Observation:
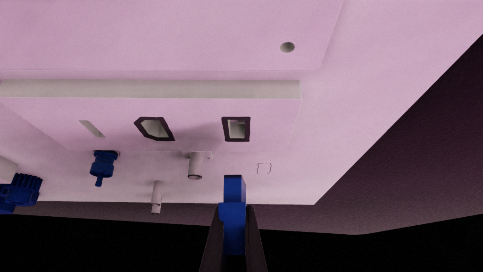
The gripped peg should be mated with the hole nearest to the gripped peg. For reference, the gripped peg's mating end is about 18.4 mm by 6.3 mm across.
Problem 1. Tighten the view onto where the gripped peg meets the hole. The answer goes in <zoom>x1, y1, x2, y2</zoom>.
<zoom>90, 22, 340, 272</zoom>
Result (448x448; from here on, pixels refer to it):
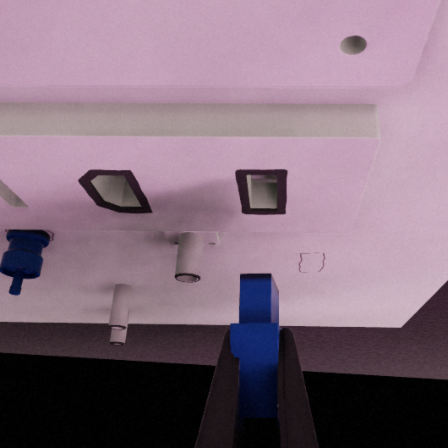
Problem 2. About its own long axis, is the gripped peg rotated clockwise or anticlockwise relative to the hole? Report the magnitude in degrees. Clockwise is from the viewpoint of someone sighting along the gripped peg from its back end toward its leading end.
4.7° anticlockwise
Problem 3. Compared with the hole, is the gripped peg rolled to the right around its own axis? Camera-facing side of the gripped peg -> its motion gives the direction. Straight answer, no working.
No
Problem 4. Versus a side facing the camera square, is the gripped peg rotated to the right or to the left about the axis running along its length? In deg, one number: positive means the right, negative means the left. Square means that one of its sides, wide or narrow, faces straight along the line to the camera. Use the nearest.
-6.9
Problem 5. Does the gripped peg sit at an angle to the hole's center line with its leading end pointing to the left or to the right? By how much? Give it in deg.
0.9° left
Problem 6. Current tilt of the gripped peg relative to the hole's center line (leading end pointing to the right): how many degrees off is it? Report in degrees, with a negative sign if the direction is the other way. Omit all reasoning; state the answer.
-0.9
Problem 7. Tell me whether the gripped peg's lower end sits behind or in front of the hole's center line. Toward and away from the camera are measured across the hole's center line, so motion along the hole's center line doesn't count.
In front
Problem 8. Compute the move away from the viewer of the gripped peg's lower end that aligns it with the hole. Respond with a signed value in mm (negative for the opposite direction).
+5.9
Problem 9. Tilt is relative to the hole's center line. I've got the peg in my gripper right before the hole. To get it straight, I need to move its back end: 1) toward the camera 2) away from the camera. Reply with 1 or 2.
1
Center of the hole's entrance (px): (262, 194)
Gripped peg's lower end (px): (261, 283)
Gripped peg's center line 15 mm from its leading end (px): (260, 355)
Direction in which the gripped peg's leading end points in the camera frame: [0.01, -0.93, 0.36]
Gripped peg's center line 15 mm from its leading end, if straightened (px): (259, 354)
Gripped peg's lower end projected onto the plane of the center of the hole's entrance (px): (263, 182)
